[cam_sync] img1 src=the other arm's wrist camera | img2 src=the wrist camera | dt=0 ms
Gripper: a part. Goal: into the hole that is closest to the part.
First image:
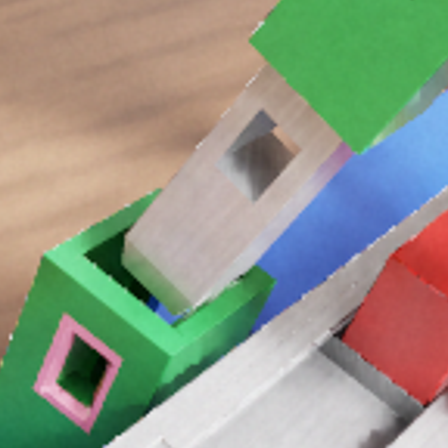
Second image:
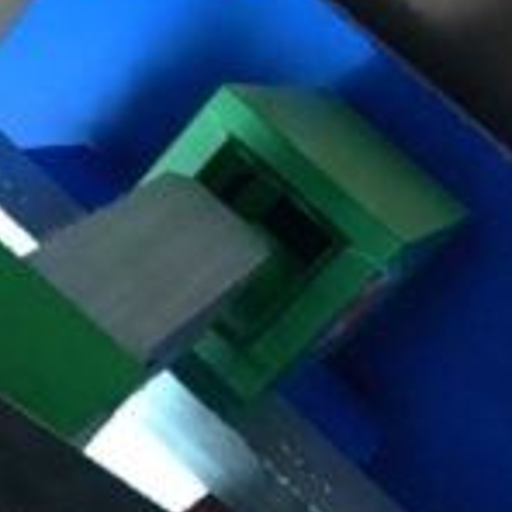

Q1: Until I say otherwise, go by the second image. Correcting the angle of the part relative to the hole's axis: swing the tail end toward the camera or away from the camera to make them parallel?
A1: toward

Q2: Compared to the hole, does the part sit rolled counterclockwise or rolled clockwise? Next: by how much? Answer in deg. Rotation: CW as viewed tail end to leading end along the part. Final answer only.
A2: counterclockwise, 1°

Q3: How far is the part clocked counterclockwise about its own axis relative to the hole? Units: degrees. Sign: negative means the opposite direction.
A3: 1

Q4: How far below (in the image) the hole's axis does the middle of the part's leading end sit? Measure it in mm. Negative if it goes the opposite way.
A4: -1.1

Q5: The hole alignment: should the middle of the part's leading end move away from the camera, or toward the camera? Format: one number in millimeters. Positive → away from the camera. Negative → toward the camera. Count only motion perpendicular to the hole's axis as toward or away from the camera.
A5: -3.3

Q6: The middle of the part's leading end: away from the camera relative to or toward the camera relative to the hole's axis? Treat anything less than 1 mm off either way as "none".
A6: away

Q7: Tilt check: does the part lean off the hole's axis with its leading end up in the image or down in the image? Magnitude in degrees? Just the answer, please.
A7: up, 8°

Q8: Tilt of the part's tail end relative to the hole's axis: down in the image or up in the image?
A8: down

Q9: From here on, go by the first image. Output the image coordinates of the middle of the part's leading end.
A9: (169, 275)

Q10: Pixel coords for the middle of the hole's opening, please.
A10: (165, 266)

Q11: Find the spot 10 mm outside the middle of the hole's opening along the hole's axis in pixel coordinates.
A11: (186, 221)

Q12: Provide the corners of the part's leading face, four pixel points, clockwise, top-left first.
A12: (116, 262), (165, 232), (219, 288), (173, 320)

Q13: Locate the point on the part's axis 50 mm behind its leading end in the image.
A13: (354, 59)

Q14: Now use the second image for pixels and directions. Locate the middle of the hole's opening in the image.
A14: (237, 245)

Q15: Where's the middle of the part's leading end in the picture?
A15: (201, 245)

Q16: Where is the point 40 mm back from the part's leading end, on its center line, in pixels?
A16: (40, 358)

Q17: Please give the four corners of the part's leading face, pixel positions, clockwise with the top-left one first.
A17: (191, 171), (274, 241), (210, 317), (131, 248)

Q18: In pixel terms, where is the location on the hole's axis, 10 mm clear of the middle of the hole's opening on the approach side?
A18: (211, 253)

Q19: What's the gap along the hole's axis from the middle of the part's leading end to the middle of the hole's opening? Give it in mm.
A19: 1.8 mm

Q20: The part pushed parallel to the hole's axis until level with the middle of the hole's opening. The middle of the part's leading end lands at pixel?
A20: (205, 244)

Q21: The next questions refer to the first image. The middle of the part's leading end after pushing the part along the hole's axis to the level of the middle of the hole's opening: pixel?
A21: (165, 283)
